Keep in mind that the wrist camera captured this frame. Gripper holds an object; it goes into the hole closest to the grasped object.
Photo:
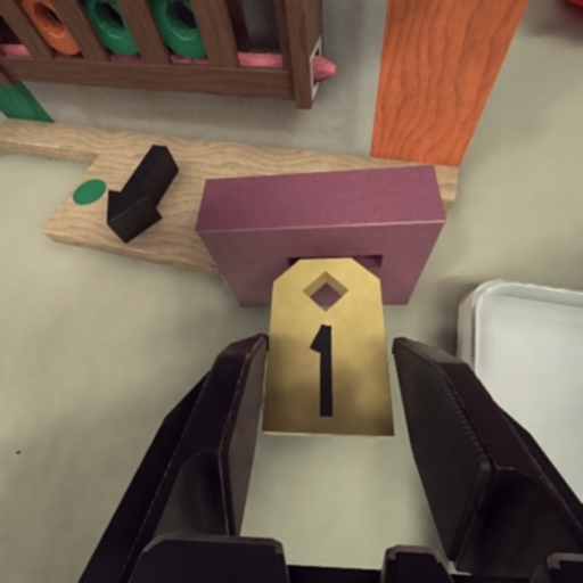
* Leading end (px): [325, 264]
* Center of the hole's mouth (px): [334, 262]
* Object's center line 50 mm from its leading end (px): [326, 409]
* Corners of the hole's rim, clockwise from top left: [286, 257], [383, 254], [380, 267], [289, 270]
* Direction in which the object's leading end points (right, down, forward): [0.04, -0.88, 0.47]
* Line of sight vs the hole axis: 57°
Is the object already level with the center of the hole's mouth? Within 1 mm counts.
No
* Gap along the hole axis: 7.4 mm
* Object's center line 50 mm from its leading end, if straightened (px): [327, 409]
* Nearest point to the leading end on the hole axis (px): [334, 278]
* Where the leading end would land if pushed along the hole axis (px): [325, 247]
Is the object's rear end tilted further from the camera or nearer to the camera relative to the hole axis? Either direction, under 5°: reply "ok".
ok
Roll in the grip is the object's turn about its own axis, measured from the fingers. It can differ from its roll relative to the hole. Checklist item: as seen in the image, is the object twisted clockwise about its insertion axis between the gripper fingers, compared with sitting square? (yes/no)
No
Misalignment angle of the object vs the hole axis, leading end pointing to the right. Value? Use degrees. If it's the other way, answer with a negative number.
0
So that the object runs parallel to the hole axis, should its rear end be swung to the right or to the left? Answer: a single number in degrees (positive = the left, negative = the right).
0
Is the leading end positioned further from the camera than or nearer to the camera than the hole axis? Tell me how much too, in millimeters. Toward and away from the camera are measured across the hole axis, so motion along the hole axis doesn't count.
Nearer, 10.6 mm
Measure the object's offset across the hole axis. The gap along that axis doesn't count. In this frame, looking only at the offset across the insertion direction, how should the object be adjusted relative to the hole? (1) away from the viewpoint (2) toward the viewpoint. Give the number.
1
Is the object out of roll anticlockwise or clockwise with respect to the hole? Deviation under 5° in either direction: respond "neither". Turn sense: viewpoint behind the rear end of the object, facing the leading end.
neither
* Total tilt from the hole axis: 0°
